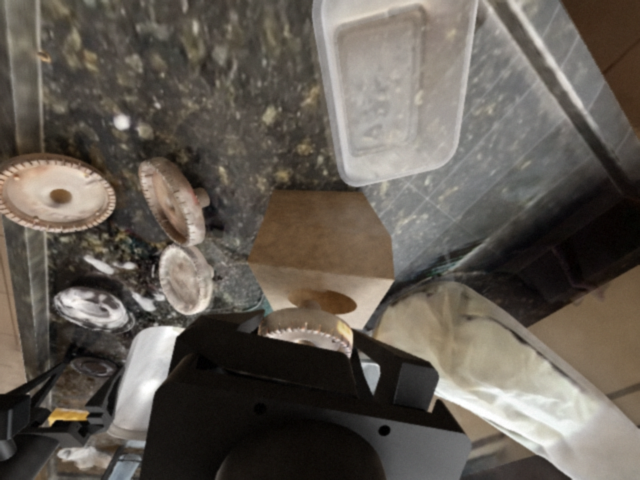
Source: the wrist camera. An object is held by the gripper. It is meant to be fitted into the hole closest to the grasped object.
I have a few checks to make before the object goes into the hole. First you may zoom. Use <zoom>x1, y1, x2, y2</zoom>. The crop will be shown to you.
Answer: <zoom>240, 220, 390, 370</zoom>
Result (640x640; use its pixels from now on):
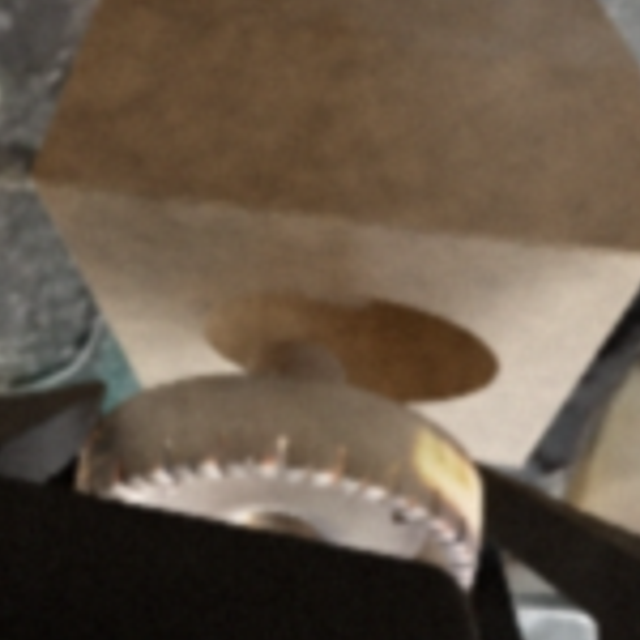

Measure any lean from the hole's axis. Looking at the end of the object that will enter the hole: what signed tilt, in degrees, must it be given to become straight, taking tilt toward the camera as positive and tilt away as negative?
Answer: 15°

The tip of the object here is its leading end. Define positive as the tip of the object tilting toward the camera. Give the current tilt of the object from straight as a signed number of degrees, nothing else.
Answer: -15

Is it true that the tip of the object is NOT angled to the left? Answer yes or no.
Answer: no

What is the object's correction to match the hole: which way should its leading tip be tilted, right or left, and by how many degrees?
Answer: Right, 3 degrees

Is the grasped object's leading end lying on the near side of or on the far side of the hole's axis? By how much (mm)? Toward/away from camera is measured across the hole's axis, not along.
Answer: Unclear from this view: probably between 14 mm to the near side and 3 mm to the near side. I'd look again from closer, or from another side.
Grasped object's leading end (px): [296, 367]
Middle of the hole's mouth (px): [348, 354]
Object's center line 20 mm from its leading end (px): [284, 464]
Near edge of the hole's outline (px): [361, 295]
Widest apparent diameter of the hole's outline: 297 px
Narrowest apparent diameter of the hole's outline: 105 px
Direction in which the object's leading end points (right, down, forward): [0.07, -0.63, 0.77]
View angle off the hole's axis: 70°
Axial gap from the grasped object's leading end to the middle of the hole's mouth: 6 mm
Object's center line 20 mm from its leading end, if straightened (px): [278, 474]
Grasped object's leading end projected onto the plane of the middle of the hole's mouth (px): [301, 338]
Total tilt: 15°
